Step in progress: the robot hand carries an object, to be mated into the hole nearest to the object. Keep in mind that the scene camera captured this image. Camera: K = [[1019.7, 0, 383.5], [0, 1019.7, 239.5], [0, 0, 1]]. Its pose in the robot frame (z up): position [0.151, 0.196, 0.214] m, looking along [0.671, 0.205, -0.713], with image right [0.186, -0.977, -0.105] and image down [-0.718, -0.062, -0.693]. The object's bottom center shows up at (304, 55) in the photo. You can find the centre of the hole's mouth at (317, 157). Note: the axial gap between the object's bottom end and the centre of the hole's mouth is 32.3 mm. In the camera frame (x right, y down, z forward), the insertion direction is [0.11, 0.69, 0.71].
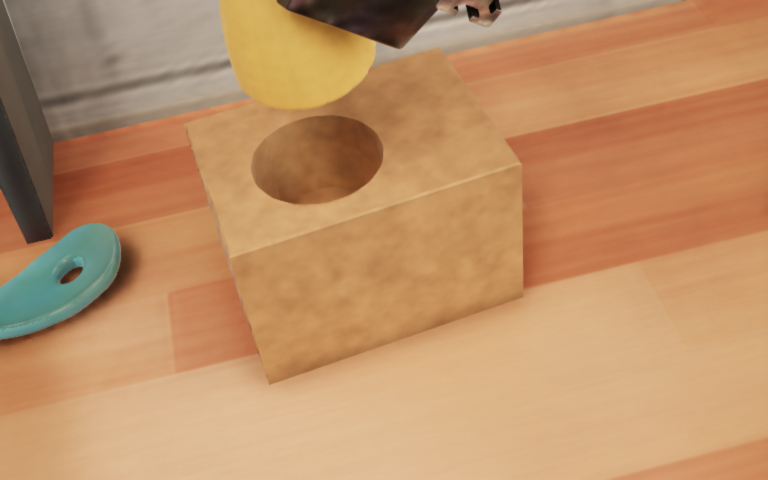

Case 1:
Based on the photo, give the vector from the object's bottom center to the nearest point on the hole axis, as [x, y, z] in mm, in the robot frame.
[1.7, 2.7, 0.0]

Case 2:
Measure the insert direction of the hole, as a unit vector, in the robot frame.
[0.00, 0.00, -1.00]

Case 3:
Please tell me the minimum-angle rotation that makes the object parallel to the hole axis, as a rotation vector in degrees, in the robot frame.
[0, 12, 0]

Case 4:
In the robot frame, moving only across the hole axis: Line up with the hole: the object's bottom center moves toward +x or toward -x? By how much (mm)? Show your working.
Move to the right ≈ -1.9 mm, along [0.35, -0.94, 0.00]
Move away from the viewer ≈ 2.6 mm, along [0.94, 0.35, 0.00]
x: -1.9 × 0.35 + 2.6 × 0.94 = 1.8 mm
So: 1.8 mm +x

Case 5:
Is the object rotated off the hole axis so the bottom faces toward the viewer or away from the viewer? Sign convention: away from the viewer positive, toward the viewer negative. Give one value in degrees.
11

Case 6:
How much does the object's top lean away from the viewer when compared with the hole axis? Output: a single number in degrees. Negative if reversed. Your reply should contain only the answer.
-11

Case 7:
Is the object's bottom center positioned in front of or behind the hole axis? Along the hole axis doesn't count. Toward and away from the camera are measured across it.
in front

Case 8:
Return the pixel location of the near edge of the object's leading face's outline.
(316, 109)

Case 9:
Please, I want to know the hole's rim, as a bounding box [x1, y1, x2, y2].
[251, 115, 383, 204]

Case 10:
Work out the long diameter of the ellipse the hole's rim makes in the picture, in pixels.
133

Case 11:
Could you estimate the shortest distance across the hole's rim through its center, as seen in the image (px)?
86

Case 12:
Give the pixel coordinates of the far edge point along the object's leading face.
(293, 5)

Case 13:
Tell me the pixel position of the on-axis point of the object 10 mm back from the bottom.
(295, 23)

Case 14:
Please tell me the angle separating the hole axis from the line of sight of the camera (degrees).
50

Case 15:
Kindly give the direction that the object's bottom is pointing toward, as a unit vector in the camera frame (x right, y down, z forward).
[0.15, 0.53, 0.84]

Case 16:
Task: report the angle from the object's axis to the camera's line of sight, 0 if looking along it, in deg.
44

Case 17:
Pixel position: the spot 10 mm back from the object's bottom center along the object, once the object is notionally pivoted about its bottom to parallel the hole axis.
(297, 17)

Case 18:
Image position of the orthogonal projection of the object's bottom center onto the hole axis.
(295, 50)

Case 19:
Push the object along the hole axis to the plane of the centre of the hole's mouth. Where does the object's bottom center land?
(325, 163)
